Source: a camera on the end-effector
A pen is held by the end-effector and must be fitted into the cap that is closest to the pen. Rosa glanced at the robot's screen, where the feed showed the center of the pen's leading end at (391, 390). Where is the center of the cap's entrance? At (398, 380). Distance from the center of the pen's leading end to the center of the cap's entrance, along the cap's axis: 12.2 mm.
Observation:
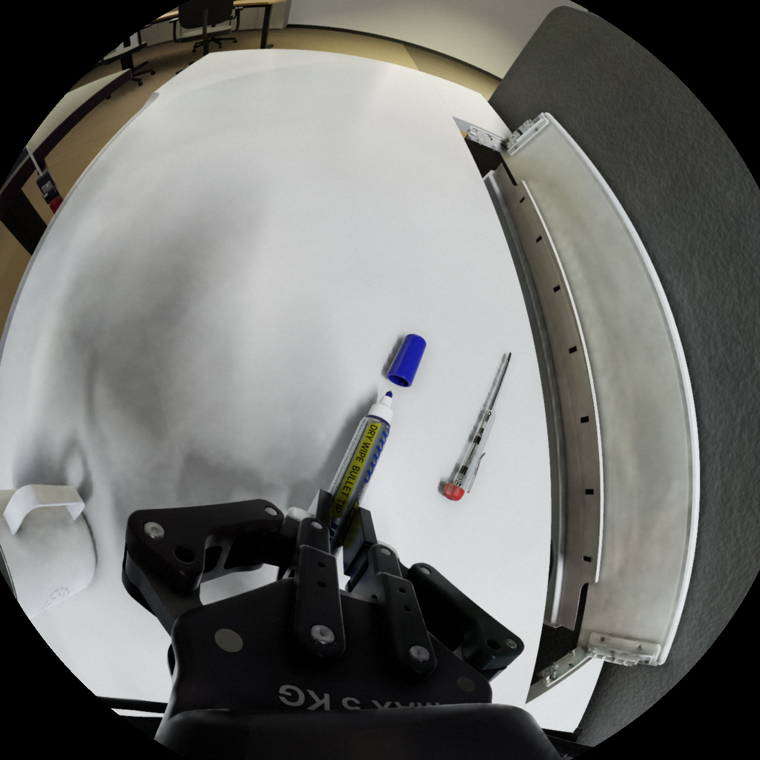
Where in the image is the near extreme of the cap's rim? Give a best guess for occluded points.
(400, 377)
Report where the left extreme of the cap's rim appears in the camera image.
(388, 376)
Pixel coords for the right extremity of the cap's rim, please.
(408, 385)
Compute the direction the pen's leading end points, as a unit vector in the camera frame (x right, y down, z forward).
[0.36, -0.77, 0.53]
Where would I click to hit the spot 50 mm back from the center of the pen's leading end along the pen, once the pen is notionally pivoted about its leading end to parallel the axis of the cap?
(359, 460)
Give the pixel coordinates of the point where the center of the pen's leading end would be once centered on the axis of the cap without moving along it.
(392, 395)
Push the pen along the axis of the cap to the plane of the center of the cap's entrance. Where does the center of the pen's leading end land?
(397, 374)
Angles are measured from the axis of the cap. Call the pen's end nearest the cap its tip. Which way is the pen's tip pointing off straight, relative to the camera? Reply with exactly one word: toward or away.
away
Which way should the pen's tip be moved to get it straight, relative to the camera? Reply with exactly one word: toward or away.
toward
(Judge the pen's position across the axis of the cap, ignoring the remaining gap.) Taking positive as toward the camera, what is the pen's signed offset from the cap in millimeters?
+9.9 mm
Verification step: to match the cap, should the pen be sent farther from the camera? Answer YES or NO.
YES
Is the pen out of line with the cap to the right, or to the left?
left
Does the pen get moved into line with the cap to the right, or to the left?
right
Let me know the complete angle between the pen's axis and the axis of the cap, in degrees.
12°
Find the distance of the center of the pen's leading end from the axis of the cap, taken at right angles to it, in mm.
10.1 mm
